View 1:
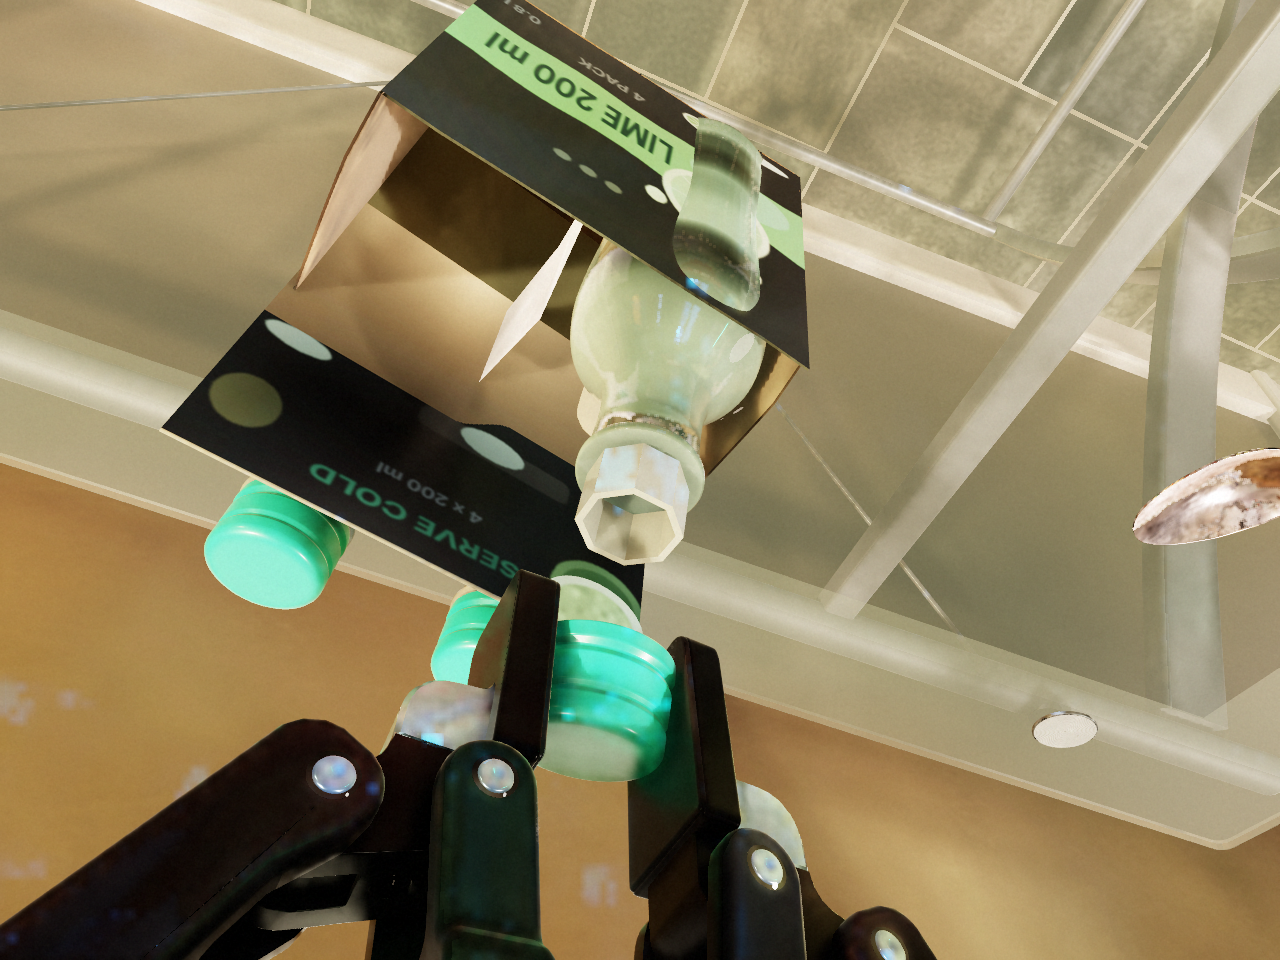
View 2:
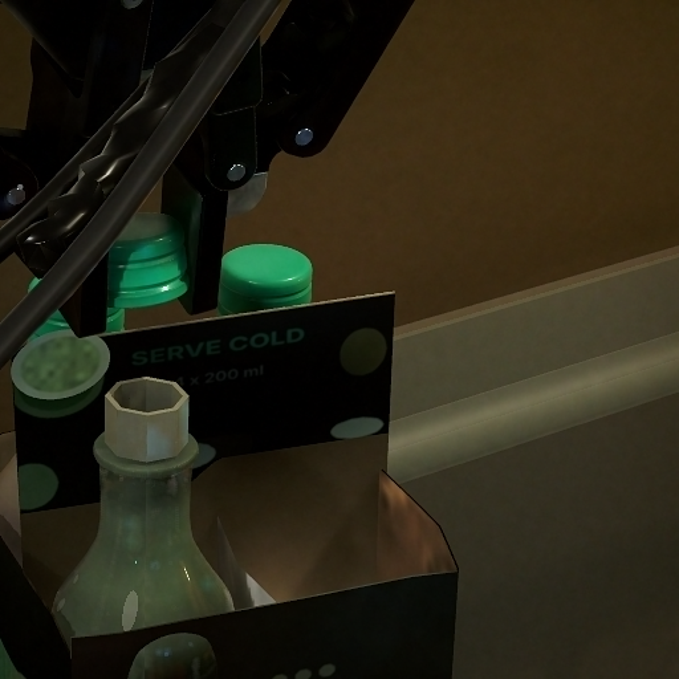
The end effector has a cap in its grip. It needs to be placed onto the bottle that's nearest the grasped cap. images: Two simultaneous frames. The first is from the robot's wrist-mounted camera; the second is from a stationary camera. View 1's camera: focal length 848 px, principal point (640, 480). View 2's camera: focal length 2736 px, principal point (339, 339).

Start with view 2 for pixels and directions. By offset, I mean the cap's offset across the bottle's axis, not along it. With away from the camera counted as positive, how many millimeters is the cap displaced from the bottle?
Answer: 3 mm
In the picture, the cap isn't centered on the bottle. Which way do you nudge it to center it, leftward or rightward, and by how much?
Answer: Rightward, 3 mm
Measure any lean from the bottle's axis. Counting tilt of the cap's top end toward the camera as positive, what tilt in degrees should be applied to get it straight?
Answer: 6°
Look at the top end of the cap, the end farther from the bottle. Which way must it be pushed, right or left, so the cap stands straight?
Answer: Right
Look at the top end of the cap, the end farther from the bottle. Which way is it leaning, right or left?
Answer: Left
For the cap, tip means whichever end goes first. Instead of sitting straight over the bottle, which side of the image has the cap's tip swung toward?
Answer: Right
